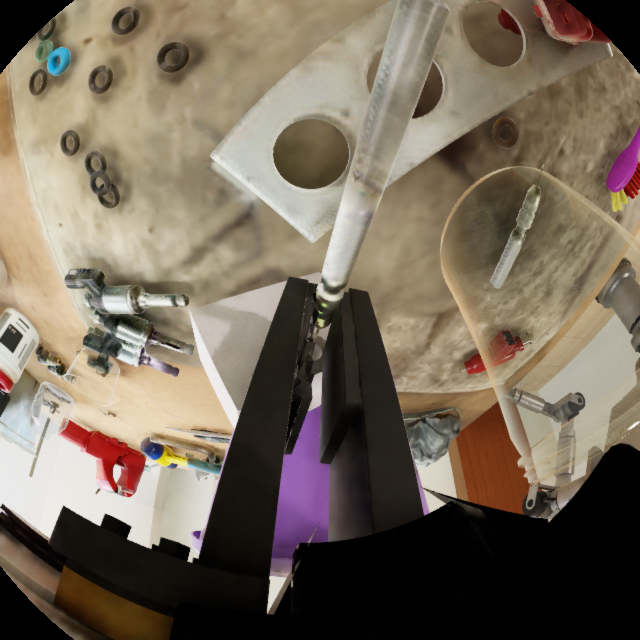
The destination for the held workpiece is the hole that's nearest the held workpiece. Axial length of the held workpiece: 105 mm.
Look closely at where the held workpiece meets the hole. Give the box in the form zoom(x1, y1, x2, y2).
zoom(260, 260, 380, 380)
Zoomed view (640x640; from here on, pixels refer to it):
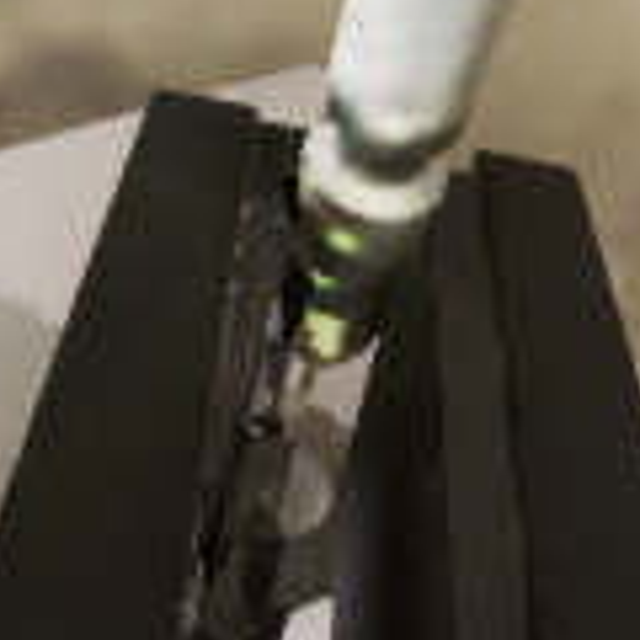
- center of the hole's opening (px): (275, 489)
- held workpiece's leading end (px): (291, 422)
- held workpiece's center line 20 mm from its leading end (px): (339, 279)
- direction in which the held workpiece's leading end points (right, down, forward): [-0.16, 0.49, 0.85]
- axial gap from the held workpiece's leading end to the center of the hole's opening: 2.2 mm
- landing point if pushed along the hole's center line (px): (286, 441)
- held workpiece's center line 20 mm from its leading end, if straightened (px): (348, 221)
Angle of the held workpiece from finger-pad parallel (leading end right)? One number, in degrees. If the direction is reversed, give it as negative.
0
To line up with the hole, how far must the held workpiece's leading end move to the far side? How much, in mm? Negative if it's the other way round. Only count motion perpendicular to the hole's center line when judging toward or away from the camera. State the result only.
-4.6
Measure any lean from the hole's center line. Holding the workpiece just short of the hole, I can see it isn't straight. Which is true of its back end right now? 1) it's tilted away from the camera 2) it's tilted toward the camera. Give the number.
2
